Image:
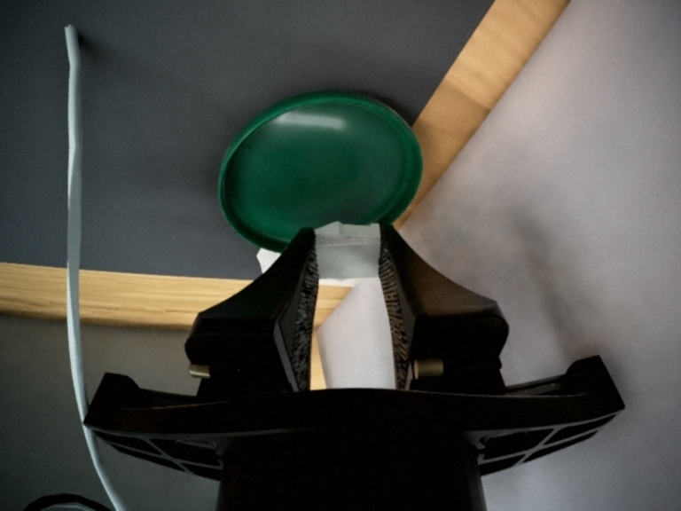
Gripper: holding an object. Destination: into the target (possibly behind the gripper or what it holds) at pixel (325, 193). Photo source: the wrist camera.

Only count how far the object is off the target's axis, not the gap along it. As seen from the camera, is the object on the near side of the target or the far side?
far
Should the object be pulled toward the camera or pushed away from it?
pulled
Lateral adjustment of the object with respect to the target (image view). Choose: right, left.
Left
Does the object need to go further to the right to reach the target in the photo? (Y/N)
N
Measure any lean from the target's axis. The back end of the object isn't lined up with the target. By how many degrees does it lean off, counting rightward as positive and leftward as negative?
-11°
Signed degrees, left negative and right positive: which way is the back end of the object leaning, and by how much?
-11°
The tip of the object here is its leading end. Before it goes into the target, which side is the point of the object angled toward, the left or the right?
It's angled toward the right.
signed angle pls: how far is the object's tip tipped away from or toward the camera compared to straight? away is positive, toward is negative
+8°
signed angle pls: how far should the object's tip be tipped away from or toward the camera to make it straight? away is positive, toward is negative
-8°
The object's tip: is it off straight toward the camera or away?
Away, by 8°.
